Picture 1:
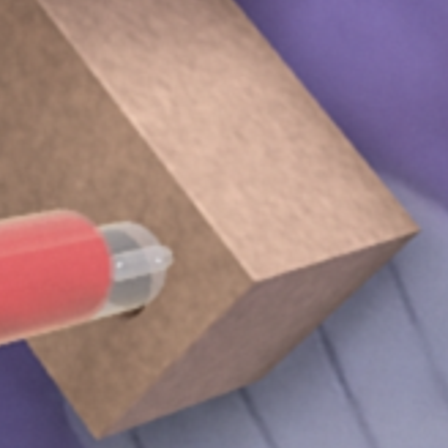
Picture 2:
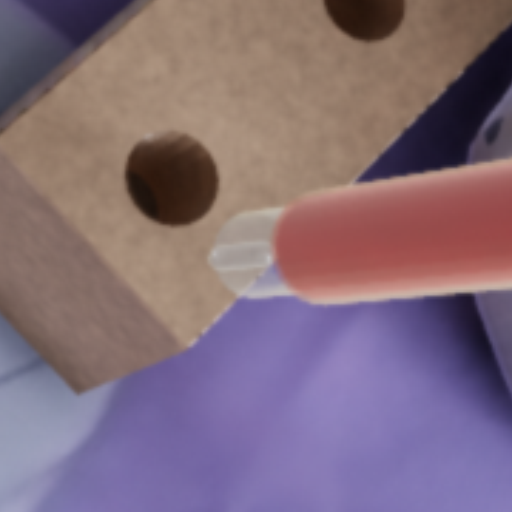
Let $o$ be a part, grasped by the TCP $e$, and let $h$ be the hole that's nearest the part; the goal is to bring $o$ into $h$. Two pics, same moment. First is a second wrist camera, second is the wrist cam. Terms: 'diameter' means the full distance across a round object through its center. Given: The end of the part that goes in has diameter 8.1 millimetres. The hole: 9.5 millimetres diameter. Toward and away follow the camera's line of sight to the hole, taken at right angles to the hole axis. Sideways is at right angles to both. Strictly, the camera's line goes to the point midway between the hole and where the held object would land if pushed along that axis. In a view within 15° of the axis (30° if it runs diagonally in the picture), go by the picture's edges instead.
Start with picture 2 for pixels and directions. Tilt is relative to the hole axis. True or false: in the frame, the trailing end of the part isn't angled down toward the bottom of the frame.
False

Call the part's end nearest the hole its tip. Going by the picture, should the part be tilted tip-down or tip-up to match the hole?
tip-down

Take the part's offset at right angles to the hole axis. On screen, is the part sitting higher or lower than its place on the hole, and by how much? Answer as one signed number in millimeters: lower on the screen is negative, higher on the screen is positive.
-9 mm
